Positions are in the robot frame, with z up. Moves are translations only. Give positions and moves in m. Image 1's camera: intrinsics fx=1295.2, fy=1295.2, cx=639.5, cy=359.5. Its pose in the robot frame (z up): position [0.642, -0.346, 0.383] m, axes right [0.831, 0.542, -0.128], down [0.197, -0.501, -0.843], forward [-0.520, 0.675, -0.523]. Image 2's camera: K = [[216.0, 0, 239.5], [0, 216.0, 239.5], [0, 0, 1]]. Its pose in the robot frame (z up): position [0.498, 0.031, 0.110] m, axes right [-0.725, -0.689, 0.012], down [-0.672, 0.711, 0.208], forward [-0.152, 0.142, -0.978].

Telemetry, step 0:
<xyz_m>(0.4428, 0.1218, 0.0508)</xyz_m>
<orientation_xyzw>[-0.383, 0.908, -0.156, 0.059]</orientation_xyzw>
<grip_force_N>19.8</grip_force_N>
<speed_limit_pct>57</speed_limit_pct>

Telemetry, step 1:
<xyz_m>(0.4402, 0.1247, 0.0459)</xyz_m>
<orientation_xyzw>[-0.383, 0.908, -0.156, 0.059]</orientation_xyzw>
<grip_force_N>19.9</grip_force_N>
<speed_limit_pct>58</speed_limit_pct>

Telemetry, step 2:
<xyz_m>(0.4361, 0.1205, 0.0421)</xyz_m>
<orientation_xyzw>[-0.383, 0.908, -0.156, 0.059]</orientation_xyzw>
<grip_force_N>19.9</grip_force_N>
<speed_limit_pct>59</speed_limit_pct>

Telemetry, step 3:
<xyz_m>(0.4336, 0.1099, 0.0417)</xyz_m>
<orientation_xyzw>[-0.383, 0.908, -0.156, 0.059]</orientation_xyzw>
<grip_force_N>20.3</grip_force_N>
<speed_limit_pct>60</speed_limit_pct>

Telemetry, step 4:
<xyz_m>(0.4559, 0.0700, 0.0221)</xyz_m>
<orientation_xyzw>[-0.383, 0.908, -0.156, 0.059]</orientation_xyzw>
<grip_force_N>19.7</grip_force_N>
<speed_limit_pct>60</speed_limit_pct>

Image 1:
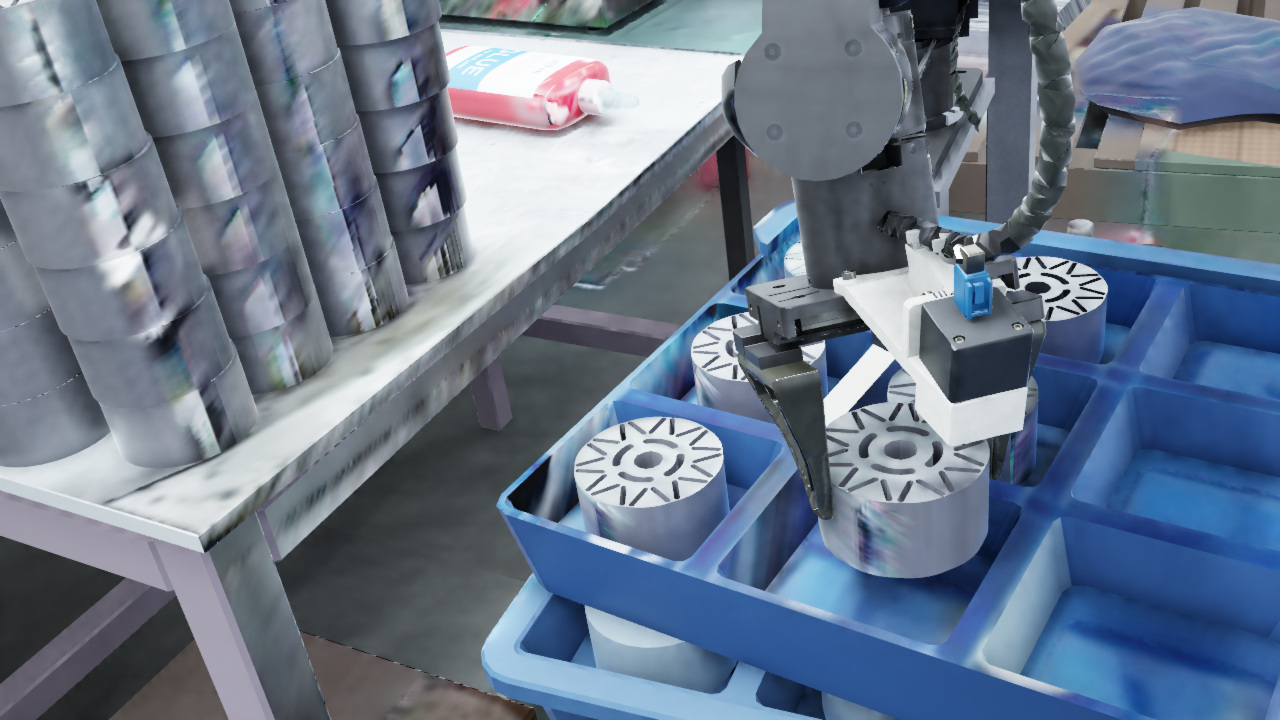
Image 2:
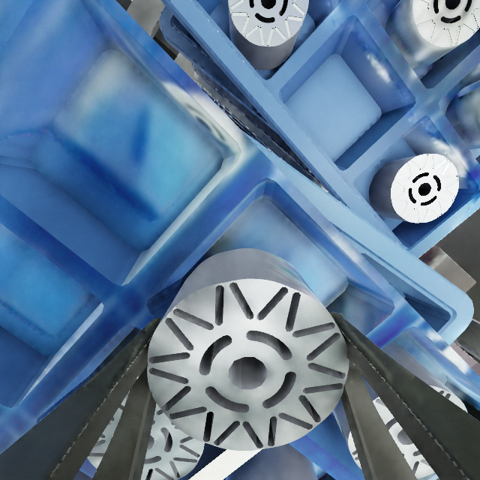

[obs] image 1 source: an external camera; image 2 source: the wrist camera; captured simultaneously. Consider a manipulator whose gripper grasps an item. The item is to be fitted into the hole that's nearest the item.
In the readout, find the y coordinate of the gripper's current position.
0.0700

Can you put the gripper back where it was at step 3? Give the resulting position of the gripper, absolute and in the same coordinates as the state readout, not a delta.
(0.4336, 0.1099, 0.0417)
